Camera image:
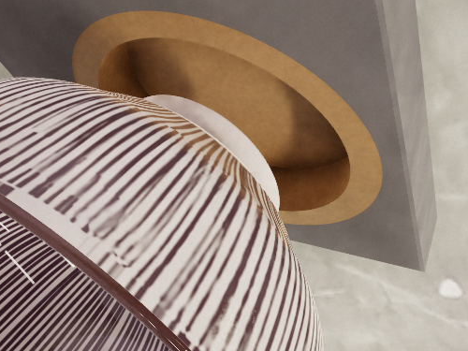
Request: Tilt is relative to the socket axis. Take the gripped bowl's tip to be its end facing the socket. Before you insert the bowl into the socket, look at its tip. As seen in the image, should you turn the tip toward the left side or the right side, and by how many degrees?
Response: The left side, 11 degrees

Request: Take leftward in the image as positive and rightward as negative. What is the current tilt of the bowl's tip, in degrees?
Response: -11°

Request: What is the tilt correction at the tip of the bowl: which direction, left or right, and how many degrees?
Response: Left, 11°

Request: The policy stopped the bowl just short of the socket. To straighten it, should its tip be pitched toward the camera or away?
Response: Its tip should be pitched toward the camera.

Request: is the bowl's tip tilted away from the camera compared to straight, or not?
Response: yes

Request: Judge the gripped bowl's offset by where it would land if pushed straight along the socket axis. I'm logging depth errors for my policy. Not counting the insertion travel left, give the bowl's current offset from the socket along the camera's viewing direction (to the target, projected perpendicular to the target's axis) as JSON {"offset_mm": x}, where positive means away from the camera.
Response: {"offset_mm": 1.0}

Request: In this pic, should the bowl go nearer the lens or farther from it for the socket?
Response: Nearer
